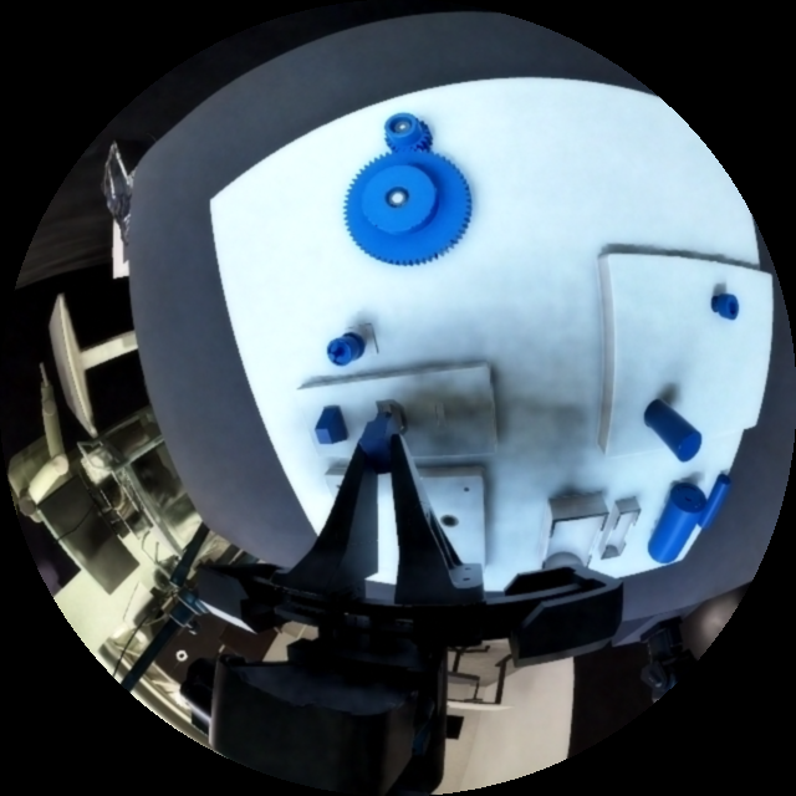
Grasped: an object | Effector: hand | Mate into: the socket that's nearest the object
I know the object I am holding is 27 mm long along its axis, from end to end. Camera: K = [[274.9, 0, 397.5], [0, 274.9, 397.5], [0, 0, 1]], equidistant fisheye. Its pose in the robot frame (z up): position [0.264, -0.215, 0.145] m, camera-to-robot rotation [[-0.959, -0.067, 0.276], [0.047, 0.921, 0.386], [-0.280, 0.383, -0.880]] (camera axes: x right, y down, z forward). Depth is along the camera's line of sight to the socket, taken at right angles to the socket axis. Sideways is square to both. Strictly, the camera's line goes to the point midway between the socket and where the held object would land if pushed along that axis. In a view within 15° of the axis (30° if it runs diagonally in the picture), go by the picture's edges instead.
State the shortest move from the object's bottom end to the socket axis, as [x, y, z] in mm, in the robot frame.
[0.2, 0.3, 0.0]

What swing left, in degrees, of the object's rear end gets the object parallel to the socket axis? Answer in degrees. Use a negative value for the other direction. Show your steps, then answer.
Leading end at (389, 424)
20 mm back along its center line: (382, 448)
If it were straight, that would be at (376, 444)
The difference has a component of 7.2 px right
At about 2.1 px/mm, that's 7.2 / 2.1 = 3.4 mm
Its rear end leans asin(3.4 / 20) = 10° that way, so its leading end points left
Answer: 10

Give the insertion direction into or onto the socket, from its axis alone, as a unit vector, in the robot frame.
[0.00, 0.00, -1.00]

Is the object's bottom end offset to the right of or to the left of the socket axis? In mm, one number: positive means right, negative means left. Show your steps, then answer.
Leading end at (389, 424), socket at (392, 419)
Gap along the axis ≈ 6.7 mm
Pushed straight in, it lands at (393, 418)
Its miss has a component of 0.0 px left
Scale that way ≈ 1.8 px/mm
Offset = 0.0 / 1.8 = 0.0 mm
Answer: 0.0

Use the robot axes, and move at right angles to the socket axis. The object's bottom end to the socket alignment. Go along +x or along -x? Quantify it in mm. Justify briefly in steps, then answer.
Move right ≈ 0.0 mm, along [-0.85, 0.53, 0.00]
Move to the far side ≈ 0.3 mm, along [0.53, 0.85, 0.00]
x: 0.0 × -0.85 + 0.3 × 0.53 = 0.2 mm
Answer: 0.2 mm +x

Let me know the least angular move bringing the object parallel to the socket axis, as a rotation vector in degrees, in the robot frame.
[6, 8, 0]

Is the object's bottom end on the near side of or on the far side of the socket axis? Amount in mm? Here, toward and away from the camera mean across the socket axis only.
0.3 mm to the near side

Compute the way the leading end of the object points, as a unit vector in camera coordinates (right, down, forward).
[0.14, -0.48, 0.86]
